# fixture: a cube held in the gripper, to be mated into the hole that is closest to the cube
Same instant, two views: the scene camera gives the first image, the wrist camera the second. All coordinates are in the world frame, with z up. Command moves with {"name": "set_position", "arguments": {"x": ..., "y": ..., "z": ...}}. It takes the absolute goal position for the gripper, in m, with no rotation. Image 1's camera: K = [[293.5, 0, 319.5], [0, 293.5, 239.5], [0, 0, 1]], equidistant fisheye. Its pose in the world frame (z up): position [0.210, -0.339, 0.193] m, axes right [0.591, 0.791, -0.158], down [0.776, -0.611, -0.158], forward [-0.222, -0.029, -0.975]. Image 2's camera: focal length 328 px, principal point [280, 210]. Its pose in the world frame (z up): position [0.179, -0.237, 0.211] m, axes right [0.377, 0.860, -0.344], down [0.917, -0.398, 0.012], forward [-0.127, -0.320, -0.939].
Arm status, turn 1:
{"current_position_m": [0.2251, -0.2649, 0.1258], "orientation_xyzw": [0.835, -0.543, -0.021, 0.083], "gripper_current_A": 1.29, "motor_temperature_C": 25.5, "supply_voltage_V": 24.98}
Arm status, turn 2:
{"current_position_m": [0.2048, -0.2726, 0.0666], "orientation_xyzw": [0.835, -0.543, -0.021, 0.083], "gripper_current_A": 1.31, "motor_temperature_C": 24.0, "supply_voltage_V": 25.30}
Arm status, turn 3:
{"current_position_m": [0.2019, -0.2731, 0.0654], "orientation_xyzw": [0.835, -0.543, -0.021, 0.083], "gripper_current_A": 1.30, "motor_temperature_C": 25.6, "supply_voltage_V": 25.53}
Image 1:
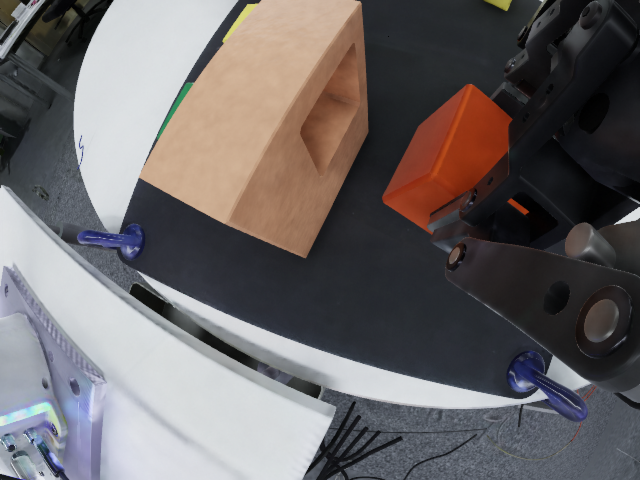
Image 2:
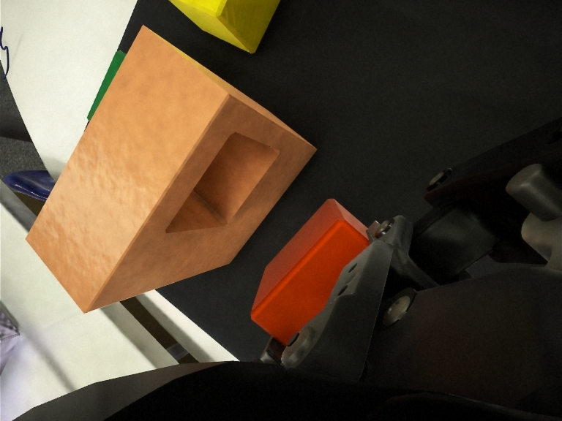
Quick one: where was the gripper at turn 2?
[0.2048, -0.2726, 0.0666]
